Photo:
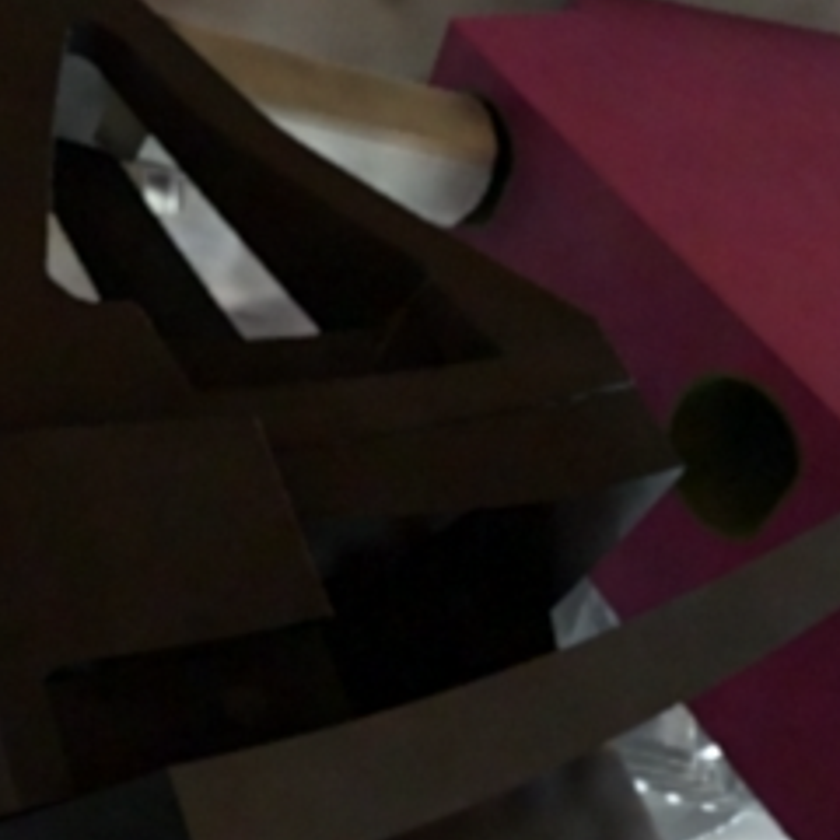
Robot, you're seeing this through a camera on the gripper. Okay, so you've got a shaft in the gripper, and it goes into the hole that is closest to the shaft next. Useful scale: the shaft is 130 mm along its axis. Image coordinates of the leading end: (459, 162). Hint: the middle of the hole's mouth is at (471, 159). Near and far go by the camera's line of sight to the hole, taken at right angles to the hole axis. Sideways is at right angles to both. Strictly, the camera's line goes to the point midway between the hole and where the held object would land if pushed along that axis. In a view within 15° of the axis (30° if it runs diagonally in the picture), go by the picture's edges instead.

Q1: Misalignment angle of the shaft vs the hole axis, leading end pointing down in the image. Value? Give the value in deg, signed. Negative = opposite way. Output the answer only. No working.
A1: +15
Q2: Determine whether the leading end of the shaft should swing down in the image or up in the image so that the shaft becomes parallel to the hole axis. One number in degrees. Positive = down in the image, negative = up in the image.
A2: -15
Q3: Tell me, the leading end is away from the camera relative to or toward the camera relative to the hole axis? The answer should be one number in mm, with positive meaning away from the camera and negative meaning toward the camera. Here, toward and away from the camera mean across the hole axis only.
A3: -2.1
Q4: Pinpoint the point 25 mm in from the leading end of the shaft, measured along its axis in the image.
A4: (312, 130)
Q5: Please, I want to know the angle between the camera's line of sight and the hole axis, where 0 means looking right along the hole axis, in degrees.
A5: 54
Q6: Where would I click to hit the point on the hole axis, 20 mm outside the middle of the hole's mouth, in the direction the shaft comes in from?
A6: (356, 172)
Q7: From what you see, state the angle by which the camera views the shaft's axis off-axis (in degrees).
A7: 55
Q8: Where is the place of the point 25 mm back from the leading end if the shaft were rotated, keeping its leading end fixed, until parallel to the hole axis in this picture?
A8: (308, 178)
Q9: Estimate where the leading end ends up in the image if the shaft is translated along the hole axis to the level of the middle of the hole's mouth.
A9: (479, 160)
